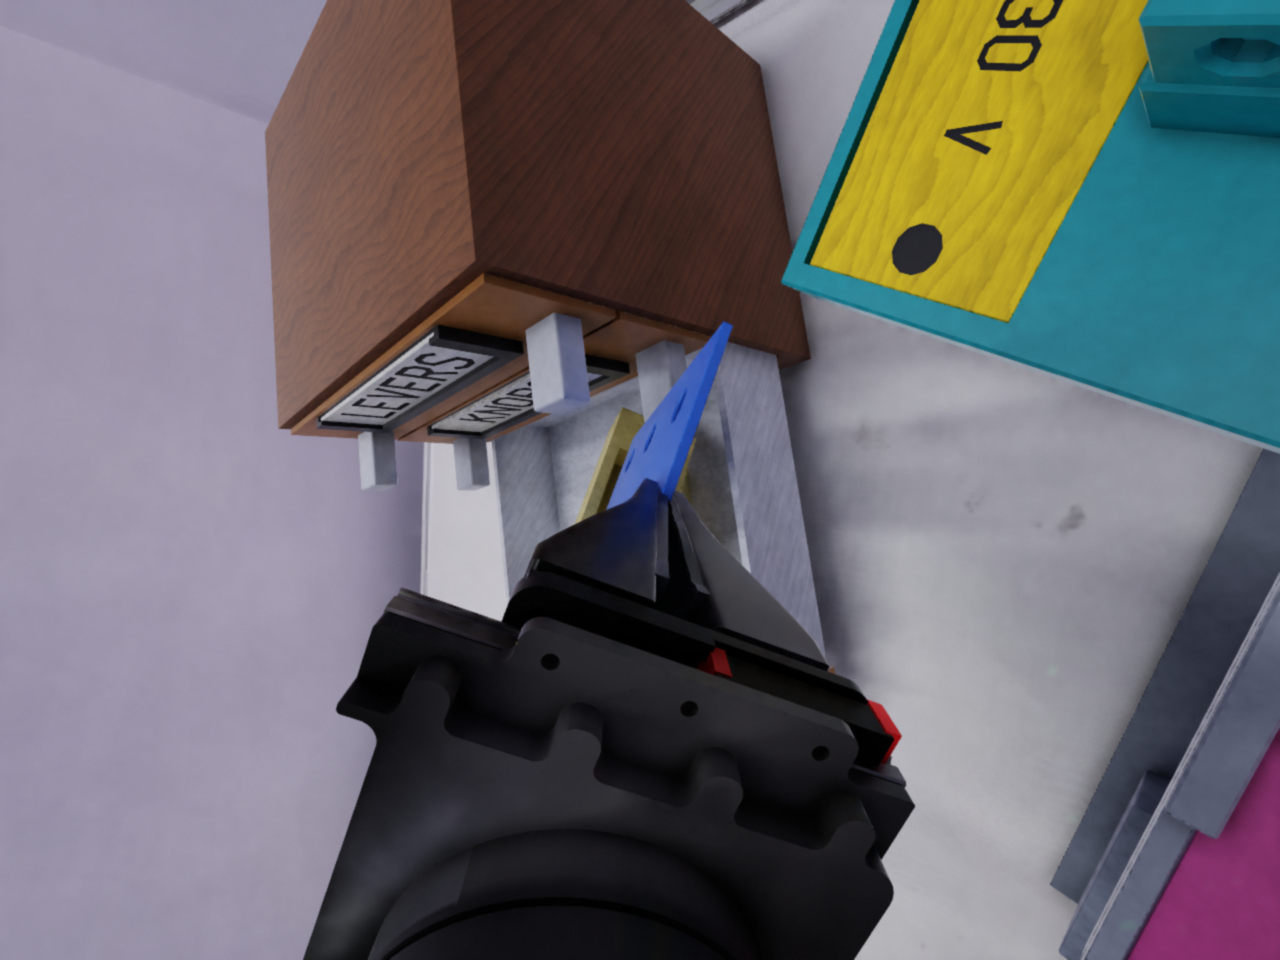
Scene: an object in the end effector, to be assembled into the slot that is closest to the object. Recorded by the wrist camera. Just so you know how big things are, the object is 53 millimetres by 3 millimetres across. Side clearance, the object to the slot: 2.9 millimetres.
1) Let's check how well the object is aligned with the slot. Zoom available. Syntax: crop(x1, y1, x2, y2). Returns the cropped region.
crop(470, 210, 950, 690)
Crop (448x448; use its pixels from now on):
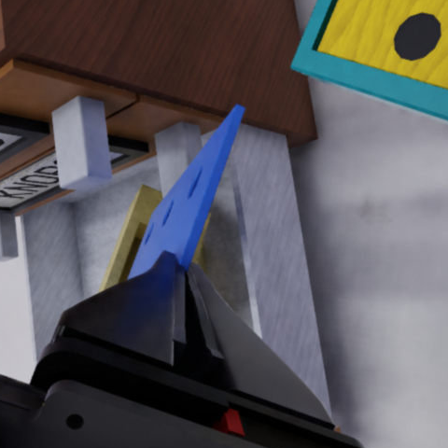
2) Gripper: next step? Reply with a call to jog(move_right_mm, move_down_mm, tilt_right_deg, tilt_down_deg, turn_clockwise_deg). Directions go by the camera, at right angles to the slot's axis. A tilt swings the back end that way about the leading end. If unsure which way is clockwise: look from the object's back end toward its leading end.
jog(-1.6, 3.7, 5, -12, 0)
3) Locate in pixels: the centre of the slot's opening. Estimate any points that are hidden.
[130, 270]
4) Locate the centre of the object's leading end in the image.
[137, 259]
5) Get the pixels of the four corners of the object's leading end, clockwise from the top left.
[152, 212], [157, 214], [122, 307], [117, 305]
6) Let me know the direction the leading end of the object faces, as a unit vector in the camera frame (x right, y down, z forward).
[-0.19, 0.16, 0.97]
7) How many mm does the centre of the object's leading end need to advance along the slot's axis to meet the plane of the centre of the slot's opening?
8.3 mm
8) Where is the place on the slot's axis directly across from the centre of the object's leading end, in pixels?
[134, 265]
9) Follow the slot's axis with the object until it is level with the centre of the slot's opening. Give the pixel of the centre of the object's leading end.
[133, 264]
